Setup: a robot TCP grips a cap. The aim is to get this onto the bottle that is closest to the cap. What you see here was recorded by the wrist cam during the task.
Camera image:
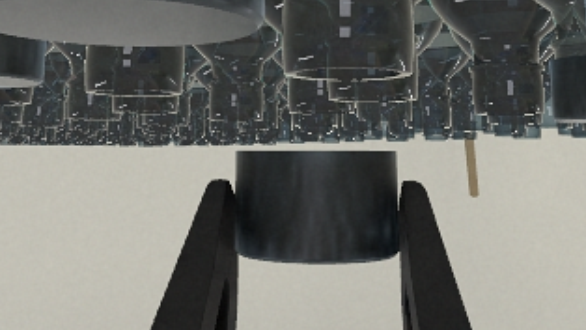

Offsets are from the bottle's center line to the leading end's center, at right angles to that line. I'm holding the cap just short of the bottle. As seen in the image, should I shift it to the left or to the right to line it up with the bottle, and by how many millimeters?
To the right, 5.9 mm
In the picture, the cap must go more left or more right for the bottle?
More right
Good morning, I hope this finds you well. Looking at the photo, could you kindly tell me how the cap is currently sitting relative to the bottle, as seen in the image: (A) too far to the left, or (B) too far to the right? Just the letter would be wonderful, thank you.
A
